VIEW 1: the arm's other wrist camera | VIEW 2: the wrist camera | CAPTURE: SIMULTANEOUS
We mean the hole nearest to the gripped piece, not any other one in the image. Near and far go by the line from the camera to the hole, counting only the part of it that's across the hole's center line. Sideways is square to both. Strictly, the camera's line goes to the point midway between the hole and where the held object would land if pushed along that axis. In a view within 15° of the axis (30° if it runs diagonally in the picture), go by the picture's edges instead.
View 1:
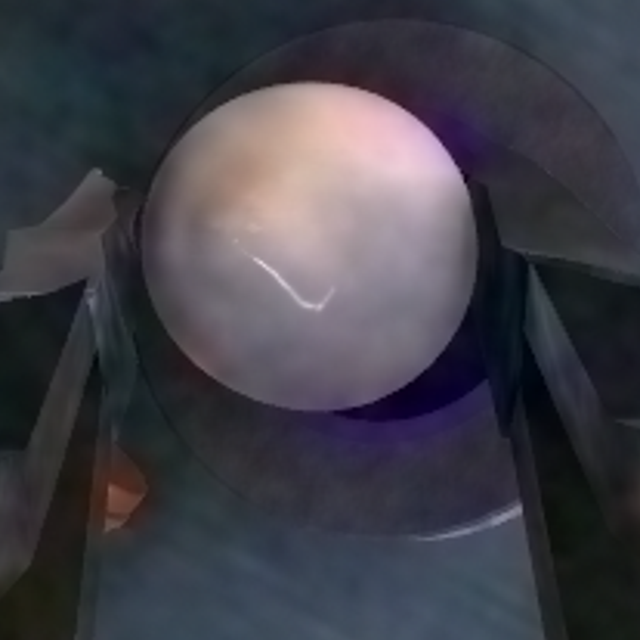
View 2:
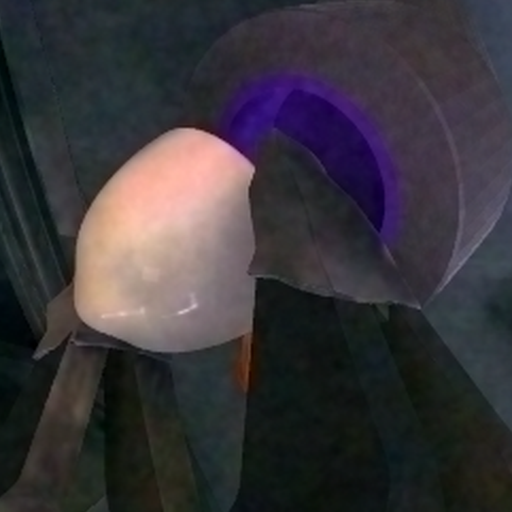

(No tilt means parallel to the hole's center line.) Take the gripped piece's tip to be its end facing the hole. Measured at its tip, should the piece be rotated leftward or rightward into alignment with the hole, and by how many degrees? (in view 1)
Leftward, 8°
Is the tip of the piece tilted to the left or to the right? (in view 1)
The tip is tilted to the right.
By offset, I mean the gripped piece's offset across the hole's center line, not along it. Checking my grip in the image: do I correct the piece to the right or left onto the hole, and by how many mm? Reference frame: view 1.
Right, 5 mm
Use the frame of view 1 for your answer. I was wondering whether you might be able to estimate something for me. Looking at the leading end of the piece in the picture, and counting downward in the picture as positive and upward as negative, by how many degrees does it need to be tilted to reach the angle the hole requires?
+7°
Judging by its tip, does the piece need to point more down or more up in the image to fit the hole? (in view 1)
down
